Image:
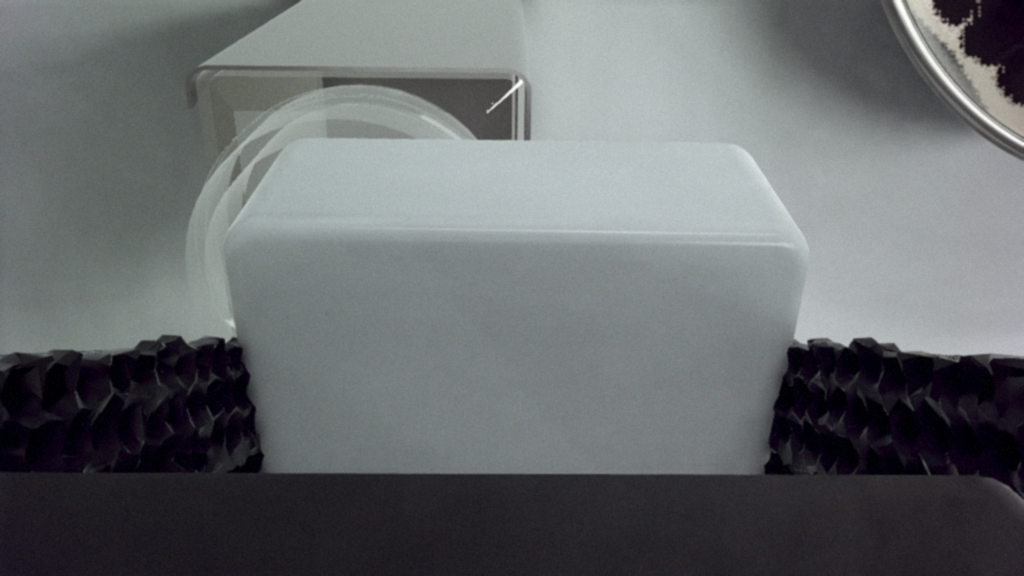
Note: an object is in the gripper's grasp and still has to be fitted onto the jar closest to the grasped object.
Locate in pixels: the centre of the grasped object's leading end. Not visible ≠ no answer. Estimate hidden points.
(514, 344)
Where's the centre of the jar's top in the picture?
(348, 277)
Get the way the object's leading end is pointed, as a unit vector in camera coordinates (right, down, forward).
[0.01, -0.49, 0.87]
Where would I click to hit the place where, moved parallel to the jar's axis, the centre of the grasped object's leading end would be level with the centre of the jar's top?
(513, 277)
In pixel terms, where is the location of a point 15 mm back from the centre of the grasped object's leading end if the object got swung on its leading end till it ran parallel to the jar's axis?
(514, 404)
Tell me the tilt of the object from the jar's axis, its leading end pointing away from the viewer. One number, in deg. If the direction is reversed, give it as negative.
-4
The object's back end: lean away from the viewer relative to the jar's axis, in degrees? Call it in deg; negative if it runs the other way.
4
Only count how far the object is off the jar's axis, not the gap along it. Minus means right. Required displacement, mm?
25.9 mm
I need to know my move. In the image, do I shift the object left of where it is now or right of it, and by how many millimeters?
Left of it, 25.9 mm
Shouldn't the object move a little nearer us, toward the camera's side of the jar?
No
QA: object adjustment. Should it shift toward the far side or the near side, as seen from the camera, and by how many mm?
Far side, 5.6 mm
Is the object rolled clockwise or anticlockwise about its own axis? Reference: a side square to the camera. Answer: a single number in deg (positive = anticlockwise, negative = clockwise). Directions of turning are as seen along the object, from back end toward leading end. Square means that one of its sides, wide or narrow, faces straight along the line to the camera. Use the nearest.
0
